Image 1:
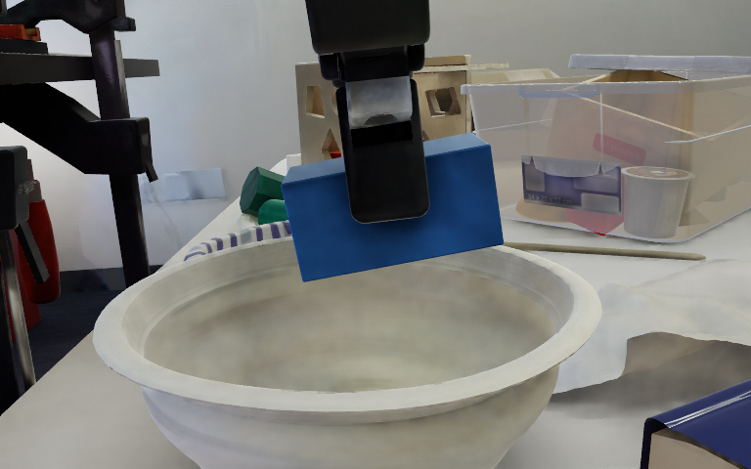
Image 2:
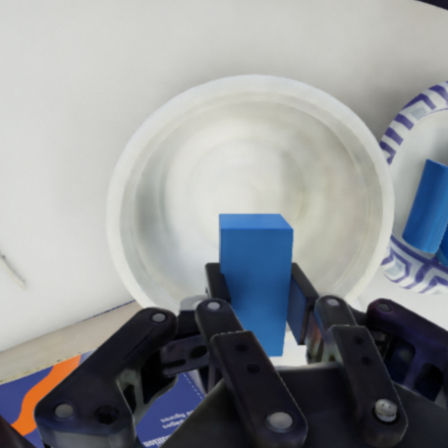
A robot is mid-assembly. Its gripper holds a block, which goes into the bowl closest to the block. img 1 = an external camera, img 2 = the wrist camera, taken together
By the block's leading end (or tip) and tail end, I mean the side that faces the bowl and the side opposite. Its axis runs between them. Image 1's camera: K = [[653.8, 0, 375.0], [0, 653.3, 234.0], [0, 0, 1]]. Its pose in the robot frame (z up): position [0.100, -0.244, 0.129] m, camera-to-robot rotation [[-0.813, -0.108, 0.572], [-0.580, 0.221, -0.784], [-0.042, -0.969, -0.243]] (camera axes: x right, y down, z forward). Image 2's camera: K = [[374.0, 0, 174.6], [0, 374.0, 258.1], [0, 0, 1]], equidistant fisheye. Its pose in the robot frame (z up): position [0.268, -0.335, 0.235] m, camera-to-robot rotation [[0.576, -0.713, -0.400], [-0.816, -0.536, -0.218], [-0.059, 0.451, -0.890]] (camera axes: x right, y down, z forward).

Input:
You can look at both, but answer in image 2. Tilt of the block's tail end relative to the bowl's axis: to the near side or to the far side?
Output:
Near side
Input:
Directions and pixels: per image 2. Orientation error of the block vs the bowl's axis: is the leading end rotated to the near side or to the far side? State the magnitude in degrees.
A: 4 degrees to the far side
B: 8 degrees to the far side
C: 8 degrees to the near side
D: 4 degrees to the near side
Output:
B
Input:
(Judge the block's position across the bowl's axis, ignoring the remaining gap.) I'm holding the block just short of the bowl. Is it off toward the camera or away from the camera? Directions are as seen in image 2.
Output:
It's off away from the camera.
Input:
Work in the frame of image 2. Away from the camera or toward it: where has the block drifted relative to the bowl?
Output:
Away from it
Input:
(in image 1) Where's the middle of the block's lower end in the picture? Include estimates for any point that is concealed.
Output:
[399, 249]
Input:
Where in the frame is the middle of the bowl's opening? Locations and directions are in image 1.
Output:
[349, 290]
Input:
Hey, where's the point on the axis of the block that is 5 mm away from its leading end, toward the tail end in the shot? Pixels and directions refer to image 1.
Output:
[396, 234]
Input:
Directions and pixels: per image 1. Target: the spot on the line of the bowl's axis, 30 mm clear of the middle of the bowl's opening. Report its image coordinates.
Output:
[345, 199]
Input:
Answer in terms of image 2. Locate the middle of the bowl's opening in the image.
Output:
[256, 231]
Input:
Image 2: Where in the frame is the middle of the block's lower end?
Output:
[248, 272]
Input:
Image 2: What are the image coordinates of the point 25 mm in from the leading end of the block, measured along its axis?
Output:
[253, 293]
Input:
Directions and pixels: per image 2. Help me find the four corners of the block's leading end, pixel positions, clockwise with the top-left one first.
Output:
[218, 213], [280, 213], [273, 325], [217, 326]
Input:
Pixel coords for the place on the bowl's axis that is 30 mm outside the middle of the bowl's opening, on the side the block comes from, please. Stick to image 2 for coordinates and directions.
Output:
[265, 257]
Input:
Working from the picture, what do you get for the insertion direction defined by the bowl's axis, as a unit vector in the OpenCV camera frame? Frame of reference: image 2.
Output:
[0.06, -0.45, 0.89]
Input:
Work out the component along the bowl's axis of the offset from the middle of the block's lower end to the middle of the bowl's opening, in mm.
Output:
14.1 mm
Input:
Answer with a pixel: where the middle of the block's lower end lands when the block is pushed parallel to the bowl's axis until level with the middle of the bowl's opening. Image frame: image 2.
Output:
[245, 259]
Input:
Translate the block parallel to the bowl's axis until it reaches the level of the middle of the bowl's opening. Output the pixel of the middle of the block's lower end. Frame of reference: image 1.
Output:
[401, 292]
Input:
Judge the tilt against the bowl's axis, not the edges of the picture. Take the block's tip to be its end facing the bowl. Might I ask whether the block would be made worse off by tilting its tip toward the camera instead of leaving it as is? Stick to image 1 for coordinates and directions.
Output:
No
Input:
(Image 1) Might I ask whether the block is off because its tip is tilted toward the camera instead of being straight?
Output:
No
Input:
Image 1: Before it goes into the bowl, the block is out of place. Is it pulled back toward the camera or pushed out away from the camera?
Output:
Pulled back
